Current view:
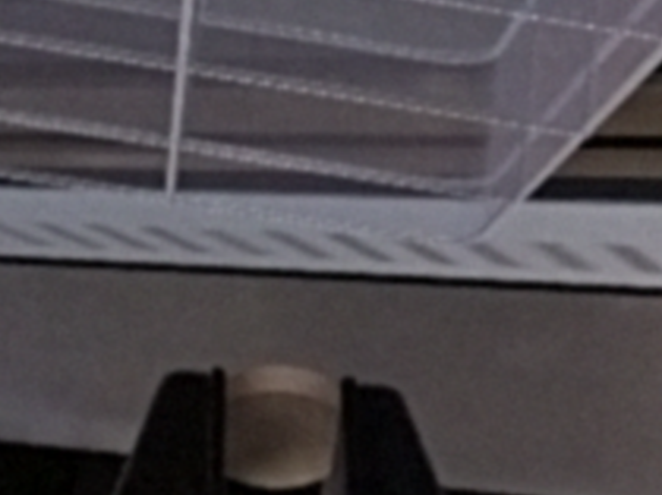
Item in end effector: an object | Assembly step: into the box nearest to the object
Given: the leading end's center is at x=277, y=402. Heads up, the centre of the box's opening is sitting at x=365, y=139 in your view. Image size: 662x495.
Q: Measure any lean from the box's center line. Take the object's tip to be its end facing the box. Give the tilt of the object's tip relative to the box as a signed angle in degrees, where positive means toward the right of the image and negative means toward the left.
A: -7°
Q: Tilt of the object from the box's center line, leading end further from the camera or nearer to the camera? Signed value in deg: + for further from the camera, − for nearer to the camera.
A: 33
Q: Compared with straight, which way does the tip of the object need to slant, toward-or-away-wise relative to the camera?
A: Toward the camera
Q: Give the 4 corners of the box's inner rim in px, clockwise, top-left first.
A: x=186, y=70, x=580, y=133, x=517, y=198, x=179, y=144
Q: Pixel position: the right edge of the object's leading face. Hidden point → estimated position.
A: x=353, y=406
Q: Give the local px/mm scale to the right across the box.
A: 12.3
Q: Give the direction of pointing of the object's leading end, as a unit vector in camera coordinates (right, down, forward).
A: [0.00, -0.69, 0.72]
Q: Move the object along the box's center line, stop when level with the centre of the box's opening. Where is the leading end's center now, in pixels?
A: x=316, y=132
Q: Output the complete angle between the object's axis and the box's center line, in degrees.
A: 33°
